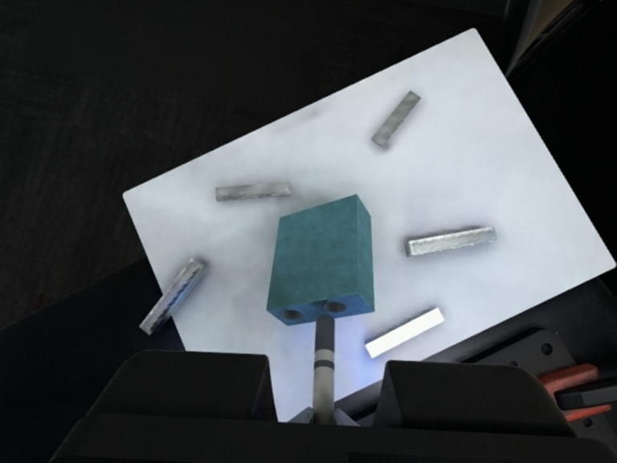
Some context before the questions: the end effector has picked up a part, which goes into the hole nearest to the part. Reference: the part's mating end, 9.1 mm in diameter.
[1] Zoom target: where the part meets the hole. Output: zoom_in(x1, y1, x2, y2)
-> zoom_in(260, 280, 370, 390)
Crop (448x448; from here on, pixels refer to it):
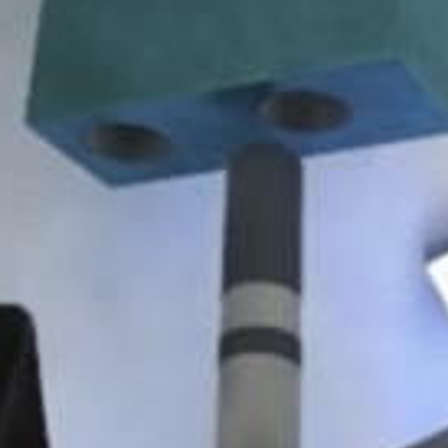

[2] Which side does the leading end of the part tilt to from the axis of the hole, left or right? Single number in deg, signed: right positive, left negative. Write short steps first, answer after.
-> Leading end at (264, 160)
20 mm back along its center line: (260, 317)
If it were straight, that would be at (257, 327)
The difference has a component of 3.1 px right
At about 9.02 px/mm, that's 3.1 / 9.02 = 0.3 mm
Its rear end leans asin(0.3 / 20) = 1° that way, so its leading end points left
Answer: -1

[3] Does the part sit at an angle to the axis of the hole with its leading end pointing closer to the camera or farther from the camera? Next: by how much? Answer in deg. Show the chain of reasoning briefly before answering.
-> If it were straight, the part would be seen about 66° from end-on
It's seen about 58° from end-on
Its rear end leans 66 - 58 = 8° closer to the camera, so its leading end points farther from the camera
Answer: Farther, 8 degrees

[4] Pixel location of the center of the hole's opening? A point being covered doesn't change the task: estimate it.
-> (304, 112)

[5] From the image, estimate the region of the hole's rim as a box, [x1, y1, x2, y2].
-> [258, 91, 350, 131]

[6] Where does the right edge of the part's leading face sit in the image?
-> (303, 161)

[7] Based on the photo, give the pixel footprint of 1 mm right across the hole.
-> 8.2

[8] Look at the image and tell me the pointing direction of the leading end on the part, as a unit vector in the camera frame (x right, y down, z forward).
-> [0.05, -0.71, 0.71]

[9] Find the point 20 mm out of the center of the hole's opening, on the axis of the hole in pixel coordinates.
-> (299, 272)

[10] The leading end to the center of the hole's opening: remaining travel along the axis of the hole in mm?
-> 6.6 mm

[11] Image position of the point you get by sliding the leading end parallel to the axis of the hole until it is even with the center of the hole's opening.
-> (267, 109)

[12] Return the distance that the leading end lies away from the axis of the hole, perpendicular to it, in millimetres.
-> 4.6 mm
